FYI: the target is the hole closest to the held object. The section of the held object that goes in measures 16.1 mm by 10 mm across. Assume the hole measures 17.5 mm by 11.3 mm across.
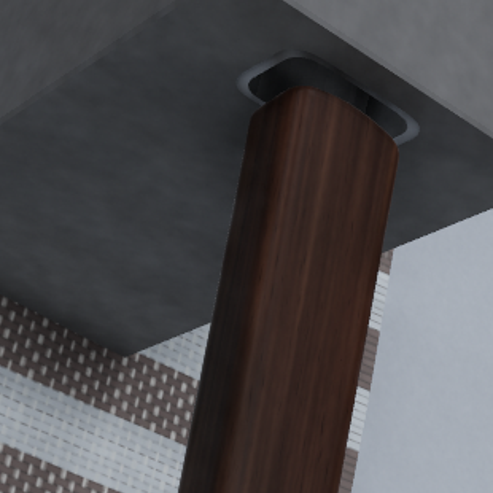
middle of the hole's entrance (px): [328, 106]
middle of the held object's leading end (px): [328, 119]
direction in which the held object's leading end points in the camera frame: [0.19, -0.88, 0.45]
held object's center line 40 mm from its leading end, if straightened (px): [254, 446]
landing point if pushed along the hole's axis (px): [334, 94]

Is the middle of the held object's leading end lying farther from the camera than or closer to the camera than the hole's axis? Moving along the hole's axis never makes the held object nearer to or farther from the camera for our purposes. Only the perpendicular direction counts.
closer

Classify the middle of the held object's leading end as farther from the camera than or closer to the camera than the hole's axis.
closer

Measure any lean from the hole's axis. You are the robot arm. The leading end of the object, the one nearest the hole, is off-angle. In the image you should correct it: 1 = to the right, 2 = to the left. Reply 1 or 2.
1

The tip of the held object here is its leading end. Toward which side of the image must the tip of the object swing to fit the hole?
Right

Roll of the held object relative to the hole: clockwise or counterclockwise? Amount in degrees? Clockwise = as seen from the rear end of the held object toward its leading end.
0°

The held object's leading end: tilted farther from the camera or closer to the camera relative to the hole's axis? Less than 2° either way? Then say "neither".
farther

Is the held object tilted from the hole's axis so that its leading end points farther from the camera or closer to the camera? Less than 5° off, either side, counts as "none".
none

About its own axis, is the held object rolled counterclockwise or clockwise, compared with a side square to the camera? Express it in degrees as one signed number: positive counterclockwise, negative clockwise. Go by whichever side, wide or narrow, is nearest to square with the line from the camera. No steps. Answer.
-34
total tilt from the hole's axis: 4°
